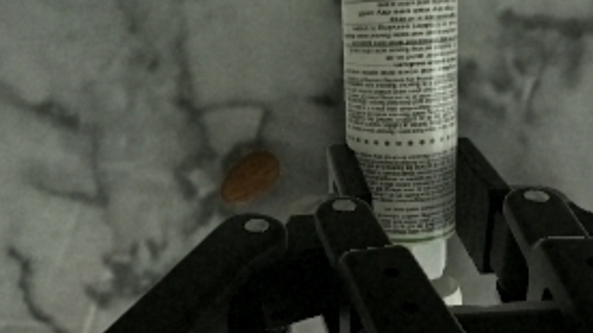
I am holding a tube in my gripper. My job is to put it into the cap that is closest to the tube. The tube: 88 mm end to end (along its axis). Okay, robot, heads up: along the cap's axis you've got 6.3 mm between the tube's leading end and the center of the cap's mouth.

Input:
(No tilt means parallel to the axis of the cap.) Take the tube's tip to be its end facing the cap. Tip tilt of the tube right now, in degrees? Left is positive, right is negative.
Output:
+6°
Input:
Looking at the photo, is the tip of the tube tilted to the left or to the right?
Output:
To the left.
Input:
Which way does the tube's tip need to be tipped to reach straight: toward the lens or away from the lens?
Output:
Toward the lens, by 8°.
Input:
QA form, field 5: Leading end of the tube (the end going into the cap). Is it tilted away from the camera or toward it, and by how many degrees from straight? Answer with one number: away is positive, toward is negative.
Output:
8°
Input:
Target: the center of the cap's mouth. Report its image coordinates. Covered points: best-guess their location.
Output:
(407, 287)
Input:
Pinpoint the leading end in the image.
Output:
(403, 266)
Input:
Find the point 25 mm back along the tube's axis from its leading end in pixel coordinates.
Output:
(401, 181)
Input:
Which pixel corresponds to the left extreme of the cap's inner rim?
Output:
(362, 290)
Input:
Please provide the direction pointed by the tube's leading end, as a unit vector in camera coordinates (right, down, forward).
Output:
[0.06, 0.97, 0.22]
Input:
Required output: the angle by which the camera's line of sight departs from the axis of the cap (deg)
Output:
71
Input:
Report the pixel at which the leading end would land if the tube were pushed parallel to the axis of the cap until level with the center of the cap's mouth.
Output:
(405, 287)
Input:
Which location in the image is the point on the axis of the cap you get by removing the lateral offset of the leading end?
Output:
(404, 265)
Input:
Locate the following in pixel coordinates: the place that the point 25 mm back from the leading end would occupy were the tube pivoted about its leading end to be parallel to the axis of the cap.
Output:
(392, 179)
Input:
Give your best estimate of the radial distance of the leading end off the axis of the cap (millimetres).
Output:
0.4
